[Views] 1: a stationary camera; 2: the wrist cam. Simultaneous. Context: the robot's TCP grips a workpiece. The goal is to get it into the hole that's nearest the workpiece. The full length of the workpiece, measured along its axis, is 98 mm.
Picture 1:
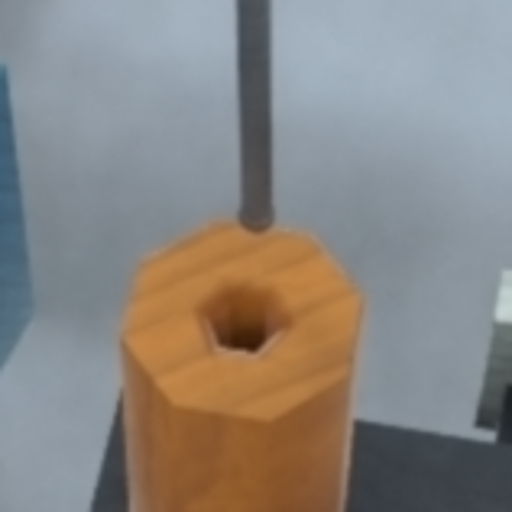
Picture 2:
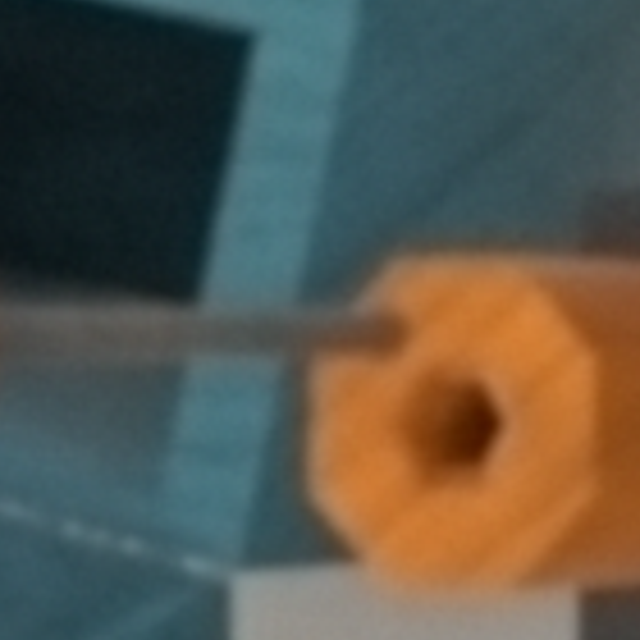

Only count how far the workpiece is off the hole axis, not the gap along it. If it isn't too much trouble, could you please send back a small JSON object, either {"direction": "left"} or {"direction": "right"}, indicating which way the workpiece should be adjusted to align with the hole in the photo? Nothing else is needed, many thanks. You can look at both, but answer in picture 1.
{"direction": "left"}
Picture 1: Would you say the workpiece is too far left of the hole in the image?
No
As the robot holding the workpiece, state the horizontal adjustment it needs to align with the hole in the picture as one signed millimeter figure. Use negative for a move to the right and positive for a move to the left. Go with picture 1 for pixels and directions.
+1.1 mm
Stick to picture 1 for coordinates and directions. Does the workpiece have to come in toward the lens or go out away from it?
in
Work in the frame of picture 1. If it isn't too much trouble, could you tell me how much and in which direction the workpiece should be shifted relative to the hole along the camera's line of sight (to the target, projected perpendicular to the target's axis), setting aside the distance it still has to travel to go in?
5.9 mm toward the camera
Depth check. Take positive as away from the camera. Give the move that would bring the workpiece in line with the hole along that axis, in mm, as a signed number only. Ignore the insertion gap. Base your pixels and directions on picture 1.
-5.9
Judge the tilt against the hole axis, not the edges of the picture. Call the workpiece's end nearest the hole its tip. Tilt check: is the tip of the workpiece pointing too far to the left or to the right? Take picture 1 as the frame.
right
